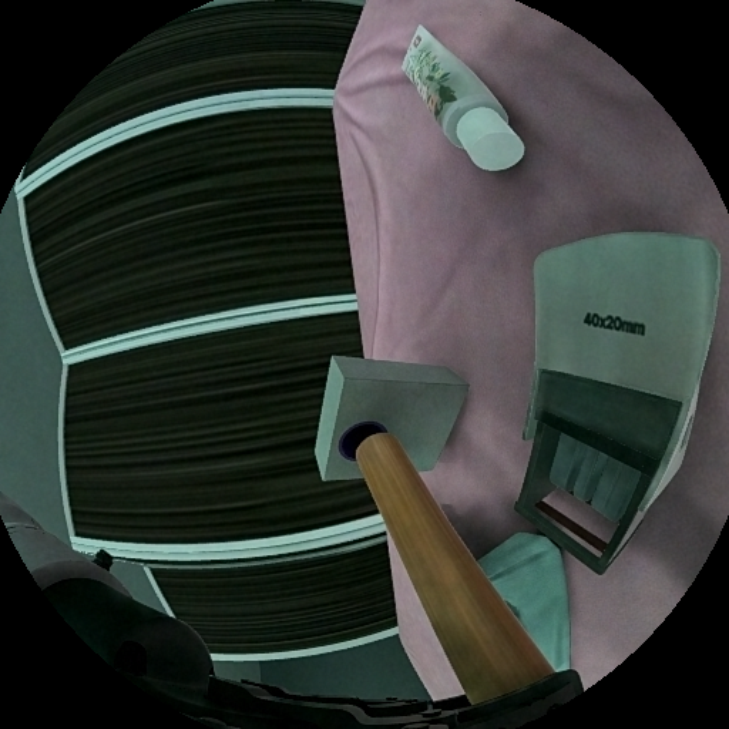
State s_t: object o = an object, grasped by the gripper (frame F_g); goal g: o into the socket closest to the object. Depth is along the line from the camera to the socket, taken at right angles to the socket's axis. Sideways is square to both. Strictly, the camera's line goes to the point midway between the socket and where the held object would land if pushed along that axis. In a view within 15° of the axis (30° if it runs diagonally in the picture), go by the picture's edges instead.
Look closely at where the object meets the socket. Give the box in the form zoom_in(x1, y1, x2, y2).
zoom_in(280, 350, 550, 620)
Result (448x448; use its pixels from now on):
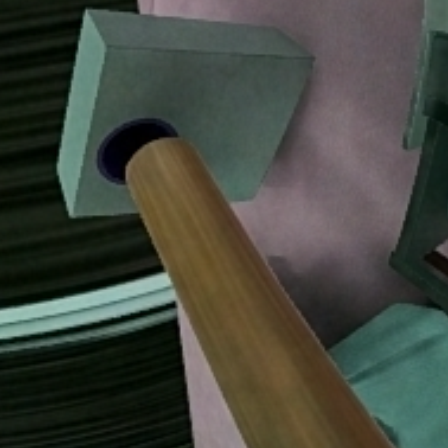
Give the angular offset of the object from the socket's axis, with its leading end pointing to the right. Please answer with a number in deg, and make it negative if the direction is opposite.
1
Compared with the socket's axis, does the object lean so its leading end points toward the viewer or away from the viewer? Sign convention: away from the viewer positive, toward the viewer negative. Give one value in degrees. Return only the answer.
1
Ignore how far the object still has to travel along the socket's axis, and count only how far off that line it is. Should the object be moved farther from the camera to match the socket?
Yes
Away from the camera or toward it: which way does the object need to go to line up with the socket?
away
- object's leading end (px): (161, 165)
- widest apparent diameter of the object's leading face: 76 px
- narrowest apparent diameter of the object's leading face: 51 px
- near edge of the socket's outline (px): (125, 128)
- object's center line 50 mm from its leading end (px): (220, 276)
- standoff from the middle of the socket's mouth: 1.2 cm
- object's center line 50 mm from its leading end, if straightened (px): (222, 276)
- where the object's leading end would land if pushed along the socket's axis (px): (149, 143)
